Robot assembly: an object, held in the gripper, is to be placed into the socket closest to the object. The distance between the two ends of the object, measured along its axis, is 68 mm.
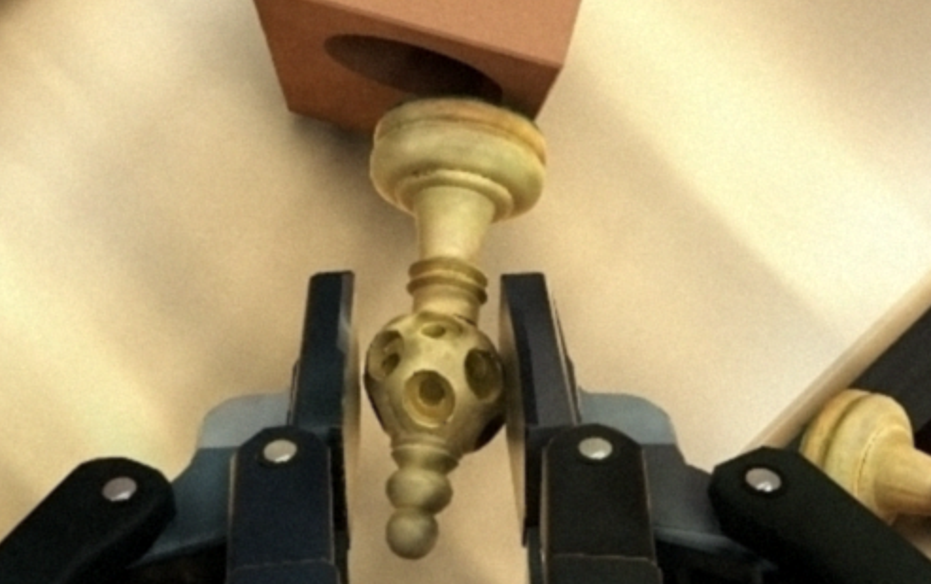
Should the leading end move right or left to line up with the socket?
Left

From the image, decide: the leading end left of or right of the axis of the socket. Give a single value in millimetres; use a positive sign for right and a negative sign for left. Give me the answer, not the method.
10.3

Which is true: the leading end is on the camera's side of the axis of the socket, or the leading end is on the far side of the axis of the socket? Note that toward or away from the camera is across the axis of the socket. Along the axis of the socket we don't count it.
Far side

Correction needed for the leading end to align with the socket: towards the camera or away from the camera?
Towards

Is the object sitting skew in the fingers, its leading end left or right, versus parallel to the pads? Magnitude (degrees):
Right, 8 degrees

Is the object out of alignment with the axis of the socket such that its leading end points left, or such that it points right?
Left

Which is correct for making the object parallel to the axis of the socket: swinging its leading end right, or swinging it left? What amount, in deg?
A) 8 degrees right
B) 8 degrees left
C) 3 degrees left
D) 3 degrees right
A

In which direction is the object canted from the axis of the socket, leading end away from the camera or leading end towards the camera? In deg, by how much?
Away, 17 degrees

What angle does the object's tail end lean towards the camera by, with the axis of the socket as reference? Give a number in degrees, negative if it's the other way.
17
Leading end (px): (461, 136)
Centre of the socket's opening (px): (411, 70)
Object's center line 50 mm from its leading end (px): (426, 438)
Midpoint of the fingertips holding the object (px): (429, 329)
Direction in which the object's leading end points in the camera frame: [0.13, -0.89, 0.43]
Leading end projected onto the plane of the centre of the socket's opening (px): (469, 105)
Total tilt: 18 degrees
